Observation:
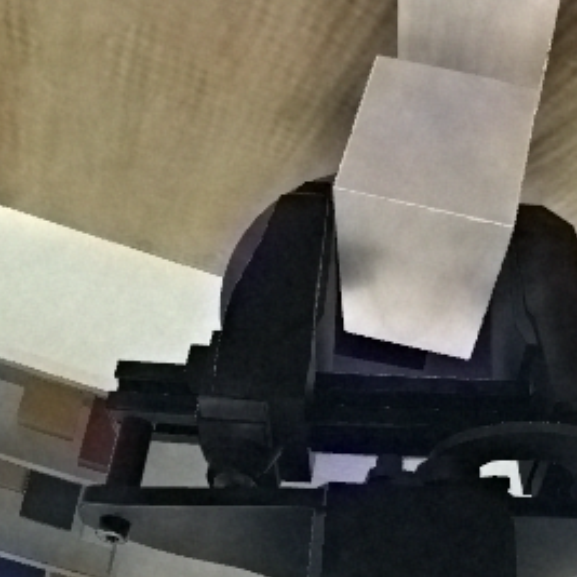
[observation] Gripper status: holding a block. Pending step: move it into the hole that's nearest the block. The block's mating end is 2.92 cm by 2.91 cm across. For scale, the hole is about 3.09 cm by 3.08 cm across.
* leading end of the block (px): [420, 289]
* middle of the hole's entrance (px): [370, 297]
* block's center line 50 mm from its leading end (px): [435, 173]
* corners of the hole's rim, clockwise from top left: [321, 229], [445, 252], [423, 371], [291, 345]
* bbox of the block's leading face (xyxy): [343, 222, 492, 360]
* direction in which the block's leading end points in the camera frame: [-0.03, 0.40, 0.92]
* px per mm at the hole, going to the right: 4.3
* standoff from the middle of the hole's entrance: 2.9 mm
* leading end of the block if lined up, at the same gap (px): [370, 292]
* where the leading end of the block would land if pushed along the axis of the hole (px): [419, 294]
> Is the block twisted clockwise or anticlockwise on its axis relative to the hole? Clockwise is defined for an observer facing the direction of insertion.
clockwise
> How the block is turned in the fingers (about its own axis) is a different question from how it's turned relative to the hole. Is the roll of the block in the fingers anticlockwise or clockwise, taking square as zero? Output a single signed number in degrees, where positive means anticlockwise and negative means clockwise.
-11
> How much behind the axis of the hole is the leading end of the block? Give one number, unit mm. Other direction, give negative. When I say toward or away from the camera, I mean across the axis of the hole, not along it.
+1.6
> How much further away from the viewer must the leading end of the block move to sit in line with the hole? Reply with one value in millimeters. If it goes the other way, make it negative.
-1.6
